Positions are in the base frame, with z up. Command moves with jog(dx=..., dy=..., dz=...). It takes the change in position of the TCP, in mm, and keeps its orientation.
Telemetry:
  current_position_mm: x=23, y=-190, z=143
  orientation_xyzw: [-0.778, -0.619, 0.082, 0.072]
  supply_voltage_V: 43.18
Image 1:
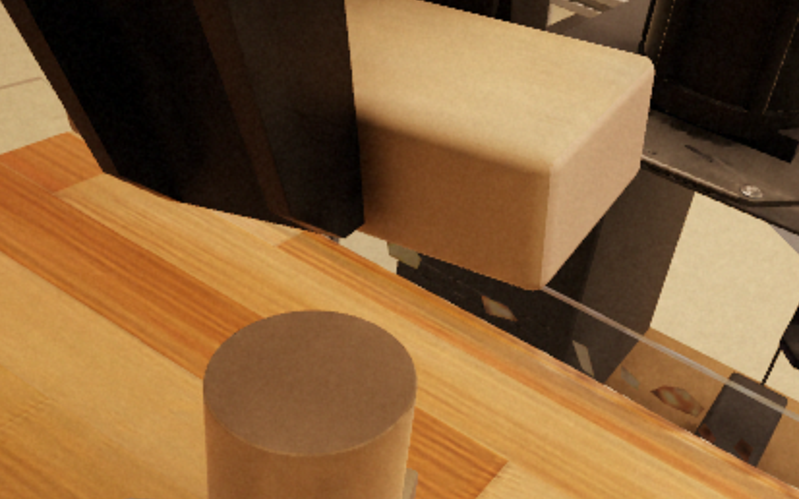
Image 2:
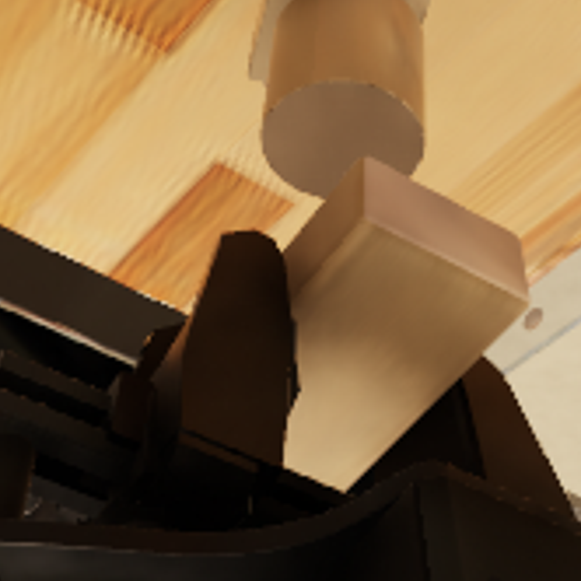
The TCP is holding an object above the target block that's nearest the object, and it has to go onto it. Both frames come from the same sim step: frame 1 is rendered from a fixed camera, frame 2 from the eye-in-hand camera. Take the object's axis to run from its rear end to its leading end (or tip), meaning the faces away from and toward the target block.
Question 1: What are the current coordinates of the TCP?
x=23, y=-190, z=143

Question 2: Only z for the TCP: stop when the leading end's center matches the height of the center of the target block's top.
jog(dx=0, dy=0, dz=-36)

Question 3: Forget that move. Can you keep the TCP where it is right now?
jog(dx=0, dy=0, dz=0)
